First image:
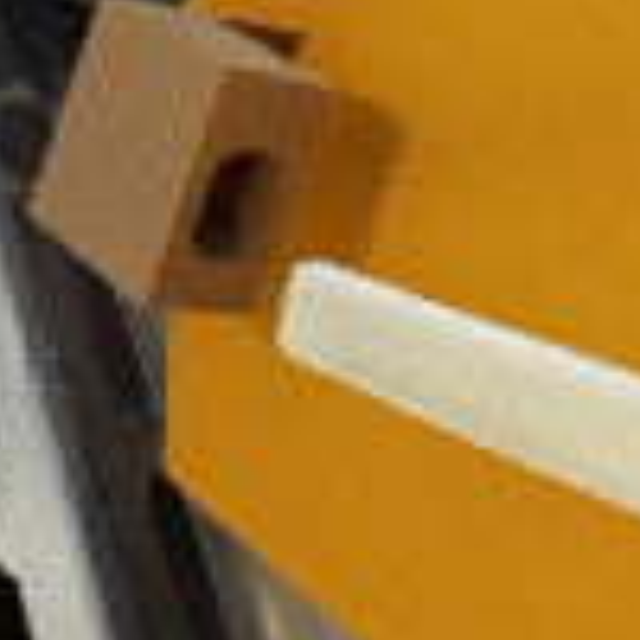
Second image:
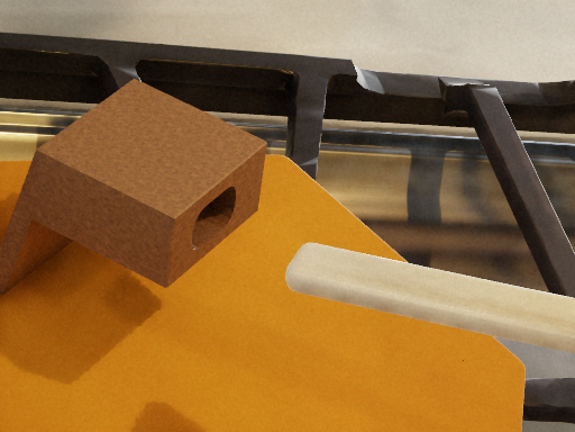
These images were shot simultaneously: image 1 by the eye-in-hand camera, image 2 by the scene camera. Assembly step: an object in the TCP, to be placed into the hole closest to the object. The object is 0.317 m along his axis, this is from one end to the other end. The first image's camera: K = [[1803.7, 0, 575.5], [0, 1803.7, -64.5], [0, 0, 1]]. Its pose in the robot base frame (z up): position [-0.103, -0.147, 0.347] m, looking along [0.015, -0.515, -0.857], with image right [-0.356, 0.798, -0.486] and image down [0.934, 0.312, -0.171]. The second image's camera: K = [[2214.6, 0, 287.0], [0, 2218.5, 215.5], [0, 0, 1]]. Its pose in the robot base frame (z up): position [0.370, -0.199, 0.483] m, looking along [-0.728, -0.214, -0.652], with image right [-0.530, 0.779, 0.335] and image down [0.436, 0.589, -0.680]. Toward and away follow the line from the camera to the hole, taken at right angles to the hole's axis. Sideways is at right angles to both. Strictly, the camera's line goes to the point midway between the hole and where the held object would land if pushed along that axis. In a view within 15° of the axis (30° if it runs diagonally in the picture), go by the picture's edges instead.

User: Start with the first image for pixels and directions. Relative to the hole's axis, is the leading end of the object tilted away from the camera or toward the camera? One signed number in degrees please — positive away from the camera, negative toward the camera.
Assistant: 11

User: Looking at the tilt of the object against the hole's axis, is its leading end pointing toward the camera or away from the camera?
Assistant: Away

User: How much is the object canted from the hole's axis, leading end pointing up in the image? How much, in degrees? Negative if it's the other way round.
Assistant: -8

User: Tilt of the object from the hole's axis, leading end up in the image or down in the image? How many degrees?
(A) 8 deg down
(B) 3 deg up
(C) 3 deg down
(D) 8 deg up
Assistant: A
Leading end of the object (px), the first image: [298, 305]
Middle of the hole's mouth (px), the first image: [236, 205]
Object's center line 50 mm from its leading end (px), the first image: [484, 378]
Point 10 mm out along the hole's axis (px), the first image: [268, 227]
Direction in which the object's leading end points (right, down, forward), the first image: [-0.63, -0.04, 0.78]
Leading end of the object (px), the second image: [291, 264]
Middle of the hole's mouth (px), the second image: [214, 218]
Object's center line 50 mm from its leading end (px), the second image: [484, 308]
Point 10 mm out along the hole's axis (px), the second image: [246, 234]
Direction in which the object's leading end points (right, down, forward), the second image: [-0.94, -0.21, 0.28]
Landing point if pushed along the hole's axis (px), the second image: [201, 219]
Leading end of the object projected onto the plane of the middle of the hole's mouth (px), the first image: [208, 238]

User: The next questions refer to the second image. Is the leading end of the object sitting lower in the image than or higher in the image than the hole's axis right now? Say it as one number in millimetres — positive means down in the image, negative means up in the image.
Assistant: 2

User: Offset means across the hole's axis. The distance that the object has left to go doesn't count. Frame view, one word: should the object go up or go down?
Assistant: up

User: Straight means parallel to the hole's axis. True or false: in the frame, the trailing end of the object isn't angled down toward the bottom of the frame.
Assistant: True
